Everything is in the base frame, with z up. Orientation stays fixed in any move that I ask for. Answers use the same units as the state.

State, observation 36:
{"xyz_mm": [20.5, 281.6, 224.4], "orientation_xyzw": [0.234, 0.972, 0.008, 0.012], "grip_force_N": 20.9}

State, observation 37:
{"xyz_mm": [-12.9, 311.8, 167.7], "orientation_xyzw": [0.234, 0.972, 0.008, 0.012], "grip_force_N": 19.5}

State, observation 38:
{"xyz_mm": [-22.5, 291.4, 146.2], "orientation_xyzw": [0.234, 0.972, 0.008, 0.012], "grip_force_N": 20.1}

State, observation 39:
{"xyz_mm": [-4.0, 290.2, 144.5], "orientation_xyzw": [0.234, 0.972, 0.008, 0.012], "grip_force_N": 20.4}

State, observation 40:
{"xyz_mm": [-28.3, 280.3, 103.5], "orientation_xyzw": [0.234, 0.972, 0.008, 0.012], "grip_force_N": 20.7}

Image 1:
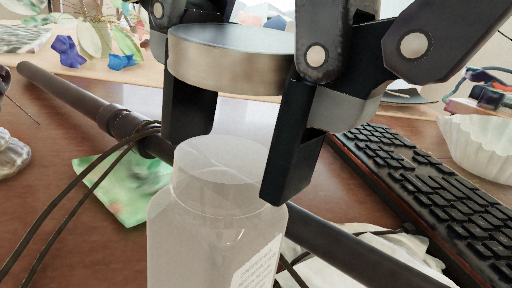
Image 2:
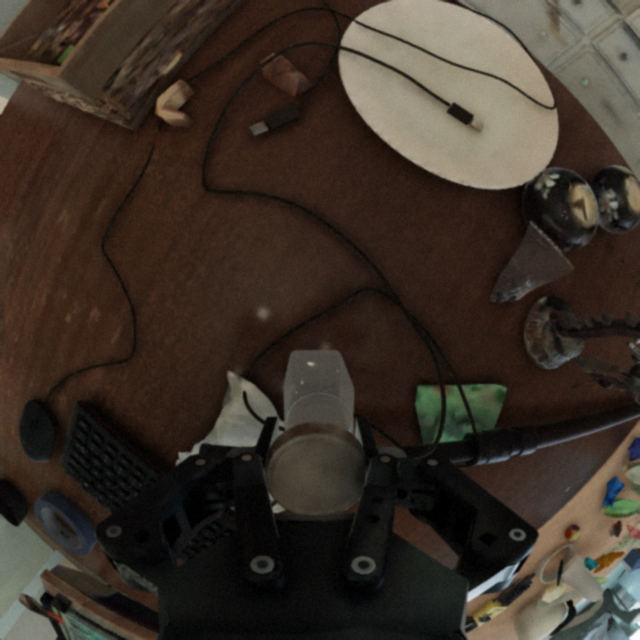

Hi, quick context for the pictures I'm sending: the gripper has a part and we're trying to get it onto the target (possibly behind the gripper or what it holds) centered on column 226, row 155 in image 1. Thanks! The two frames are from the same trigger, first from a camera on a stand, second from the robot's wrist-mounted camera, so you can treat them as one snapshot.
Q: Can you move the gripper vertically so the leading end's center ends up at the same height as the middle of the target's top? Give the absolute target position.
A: [-28.3, 280.3, 72.7]
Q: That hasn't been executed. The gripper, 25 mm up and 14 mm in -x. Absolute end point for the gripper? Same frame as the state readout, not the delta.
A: [-42.3, 280.3, 128.5]
